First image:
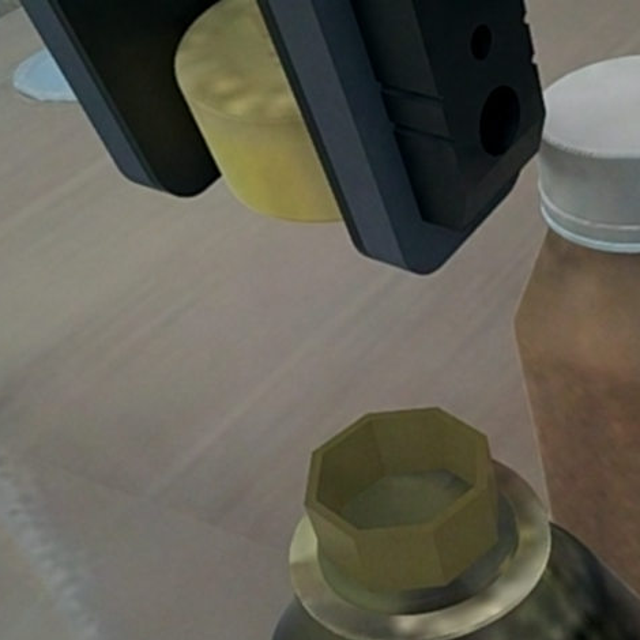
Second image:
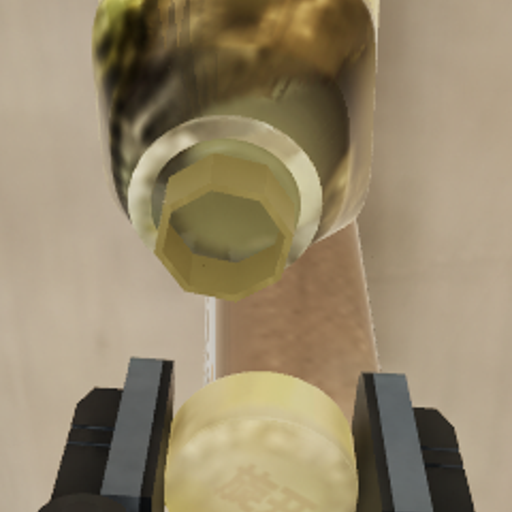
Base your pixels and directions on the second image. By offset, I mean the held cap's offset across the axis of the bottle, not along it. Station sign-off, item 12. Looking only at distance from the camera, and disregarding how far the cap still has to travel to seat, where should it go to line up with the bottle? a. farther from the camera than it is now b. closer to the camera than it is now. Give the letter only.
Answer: b
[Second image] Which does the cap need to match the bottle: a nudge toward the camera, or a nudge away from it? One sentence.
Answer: It needs a nudge toward the camera.
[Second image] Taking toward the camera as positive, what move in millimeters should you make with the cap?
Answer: 13.8 mm
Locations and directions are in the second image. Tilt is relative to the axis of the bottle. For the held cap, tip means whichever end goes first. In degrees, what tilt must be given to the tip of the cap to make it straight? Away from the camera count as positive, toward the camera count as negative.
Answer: -6°
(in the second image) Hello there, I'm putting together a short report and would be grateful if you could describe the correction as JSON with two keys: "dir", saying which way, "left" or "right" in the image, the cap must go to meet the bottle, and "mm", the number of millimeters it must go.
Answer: {"dir": "left", "mm": 8.5}
